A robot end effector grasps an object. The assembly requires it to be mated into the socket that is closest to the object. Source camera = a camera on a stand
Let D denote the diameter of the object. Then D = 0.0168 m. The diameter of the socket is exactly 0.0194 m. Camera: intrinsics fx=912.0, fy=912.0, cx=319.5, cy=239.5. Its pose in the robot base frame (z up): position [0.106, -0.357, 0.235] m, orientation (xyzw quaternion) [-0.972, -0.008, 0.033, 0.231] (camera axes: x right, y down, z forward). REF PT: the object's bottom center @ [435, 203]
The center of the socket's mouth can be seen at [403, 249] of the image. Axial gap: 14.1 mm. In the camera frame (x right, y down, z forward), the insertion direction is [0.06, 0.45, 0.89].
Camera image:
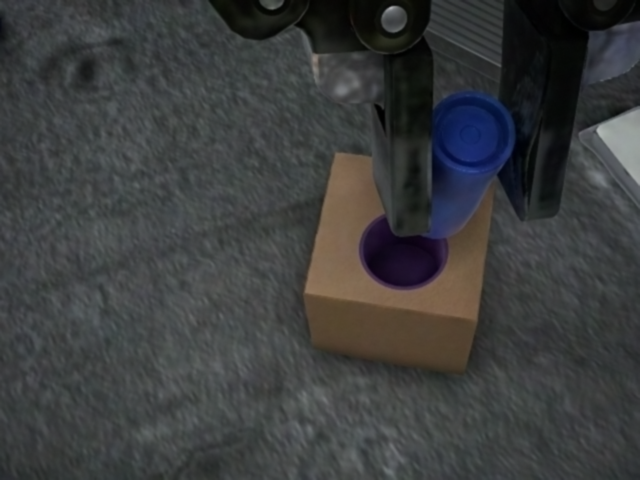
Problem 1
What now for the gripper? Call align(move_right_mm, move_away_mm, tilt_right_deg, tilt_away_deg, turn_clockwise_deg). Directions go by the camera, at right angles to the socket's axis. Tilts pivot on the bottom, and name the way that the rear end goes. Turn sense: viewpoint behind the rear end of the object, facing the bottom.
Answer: align(-6.4, -5.2, -6, 12, 0)
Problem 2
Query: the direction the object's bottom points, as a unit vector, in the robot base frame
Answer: [-0.09, 0.21, -0.97]
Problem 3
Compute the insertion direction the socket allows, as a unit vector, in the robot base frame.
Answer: [0.00, 0.00, -1.00]
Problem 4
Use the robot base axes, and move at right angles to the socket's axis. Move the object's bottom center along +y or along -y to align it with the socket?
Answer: -y
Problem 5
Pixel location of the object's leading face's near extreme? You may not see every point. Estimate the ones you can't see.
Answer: [431, 238]
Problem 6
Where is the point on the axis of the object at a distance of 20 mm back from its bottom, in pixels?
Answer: [449, 175]
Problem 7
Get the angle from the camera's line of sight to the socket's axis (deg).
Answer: 26
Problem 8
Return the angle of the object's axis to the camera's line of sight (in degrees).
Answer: 19
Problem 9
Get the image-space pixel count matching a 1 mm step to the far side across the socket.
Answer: 3.8
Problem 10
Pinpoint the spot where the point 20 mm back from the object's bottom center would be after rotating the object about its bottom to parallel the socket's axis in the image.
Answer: [440, 156]
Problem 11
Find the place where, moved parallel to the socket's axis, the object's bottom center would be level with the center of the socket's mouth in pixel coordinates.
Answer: [431, 232]
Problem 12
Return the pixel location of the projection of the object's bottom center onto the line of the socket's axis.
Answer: [404, 221]
